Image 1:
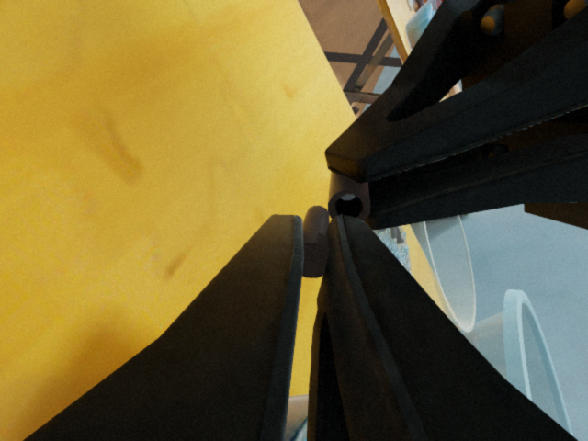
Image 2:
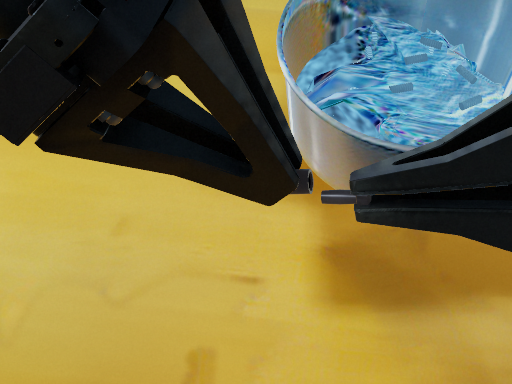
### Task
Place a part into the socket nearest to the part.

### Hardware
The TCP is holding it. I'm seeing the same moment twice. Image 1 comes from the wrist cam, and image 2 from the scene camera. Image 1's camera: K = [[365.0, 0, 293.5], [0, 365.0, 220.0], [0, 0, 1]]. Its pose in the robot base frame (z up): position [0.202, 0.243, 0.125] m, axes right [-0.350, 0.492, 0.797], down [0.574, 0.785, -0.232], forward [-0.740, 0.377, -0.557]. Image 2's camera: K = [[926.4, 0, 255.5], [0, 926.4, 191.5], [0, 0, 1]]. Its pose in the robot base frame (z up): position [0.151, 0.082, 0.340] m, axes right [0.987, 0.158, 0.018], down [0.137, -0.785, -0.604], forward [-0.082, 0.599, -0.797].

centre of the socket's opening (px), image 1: (348, 208)
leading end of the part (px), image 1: (317, 216)
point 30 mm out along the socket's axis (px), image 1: (349, 317)
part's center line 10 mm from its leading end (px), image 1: (313, 241)
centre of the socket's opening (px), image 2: (310, 181)
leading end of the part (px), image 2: (322, 197)
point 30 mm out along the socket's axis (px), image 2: (399, 178)
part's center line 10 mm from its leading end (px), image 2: (351, 196)
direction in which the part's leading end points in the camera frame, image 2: [-0.94, 0.01, 0.35]
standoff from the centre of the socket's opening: 3.5 mm
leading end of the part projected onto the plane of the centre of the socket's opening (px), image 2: (312, 197)
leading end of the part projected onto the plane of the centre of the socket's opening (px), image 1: (318, 207)
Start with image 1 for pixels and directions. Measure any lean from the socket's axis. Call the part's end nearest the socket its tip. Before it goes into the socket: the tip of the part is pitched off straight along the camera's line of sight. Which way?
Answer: Away from the lens
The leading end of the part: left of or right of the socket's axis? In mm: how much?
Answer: 5.9 mm left
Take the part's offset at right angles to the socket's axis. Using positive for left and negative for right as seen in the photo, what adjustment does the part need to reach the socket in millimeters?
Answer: -5.9 mm
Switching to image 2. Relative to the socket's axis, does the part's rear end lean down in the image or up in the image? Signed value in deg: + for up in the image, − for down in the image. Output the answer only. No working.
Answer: -1
